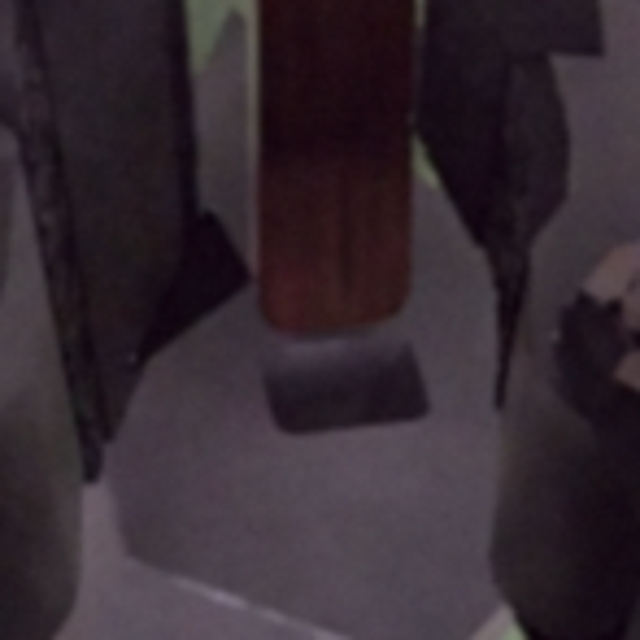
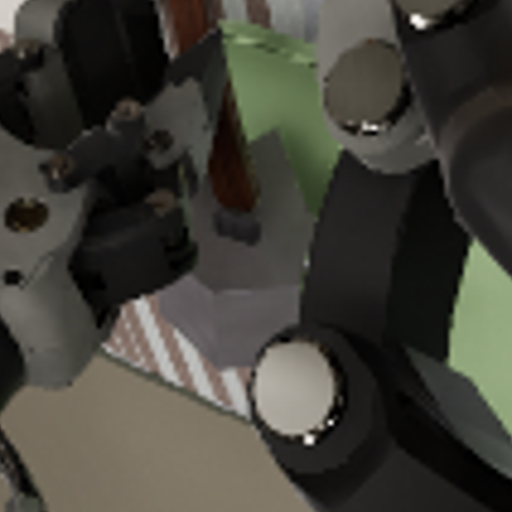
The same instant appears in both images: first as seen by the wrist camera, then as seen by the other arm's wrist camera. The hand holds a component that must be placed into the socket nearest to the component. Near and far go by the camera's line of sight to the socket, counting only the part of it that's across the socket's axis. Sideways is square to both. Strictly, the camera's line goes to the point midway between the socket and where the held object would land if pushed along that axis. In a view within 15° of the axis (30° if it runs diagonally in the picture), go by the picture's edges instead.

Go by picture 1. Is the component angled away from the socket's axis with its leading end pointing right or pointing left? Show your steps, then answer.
Leading end at [330, 300]
30 mm back along its center line: [331, 117]
If it were straight, that would be at [408, 126]
The difference has a component of 73.5 px left
At about 10.8 px/mm, that's 73.5 / 10.8 = 6.8 mm
Its tail end leans asin(6.8 / 30) = 13° that way, so its leading end points right
So: Right

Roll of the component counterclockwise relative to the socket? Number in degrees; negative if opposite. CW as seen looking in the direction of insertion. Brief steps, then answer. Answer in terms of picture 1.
Across its leading end, its midline runs from [267, 308] to [393, 292]
Matched to the socket, that would run from [268, 314] to [391, 286]
So it's rolled about 7° clockwise
So: -7

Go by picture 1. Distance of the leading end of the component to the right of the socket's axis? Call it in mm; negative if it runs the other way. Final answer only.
-5.1

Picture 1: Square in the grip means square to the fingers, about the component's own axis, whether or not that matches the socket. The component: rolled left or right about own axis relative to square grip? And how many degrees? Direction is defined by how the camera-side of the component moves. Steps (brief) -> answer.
Across its leading end, its midline runs from [267, 308] to [393, 292]
Square in the fingers, that would run from [266, 299] to [394, 300]
So it's rolled about 9° right
So: 9° right

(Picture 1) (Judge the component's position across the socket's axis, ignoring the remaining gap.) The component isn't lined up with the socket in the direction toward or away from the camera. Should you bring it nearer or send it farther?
Nearer
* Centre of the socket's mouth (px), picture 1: [344, 384]
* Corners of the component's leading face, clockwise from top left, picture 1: [262, 275], [386, 259], [400, 325], [272, 342]
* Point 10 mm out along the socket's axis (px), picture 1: [369, 333]
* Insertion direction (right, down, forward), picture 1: [-0.23, 0.67, 0.71]
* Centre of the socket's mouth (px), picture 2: [236, 228]
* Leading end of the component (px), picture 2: [240, 203]
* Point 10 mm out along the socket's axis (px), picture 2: [235, 208]
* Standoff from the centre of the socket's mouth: 4.2 mm
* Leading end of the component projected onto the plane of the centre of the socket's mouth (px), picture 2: [240, 212]
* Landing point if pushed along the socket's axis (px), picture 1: [320, 321]

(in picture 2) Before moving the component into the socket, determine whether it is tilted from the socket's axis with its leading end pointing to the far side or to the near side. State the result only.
Near side

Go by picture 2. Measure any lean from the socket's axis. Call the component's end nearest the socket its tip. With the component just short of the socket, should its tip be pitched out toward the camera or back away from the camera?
Back away from the camera
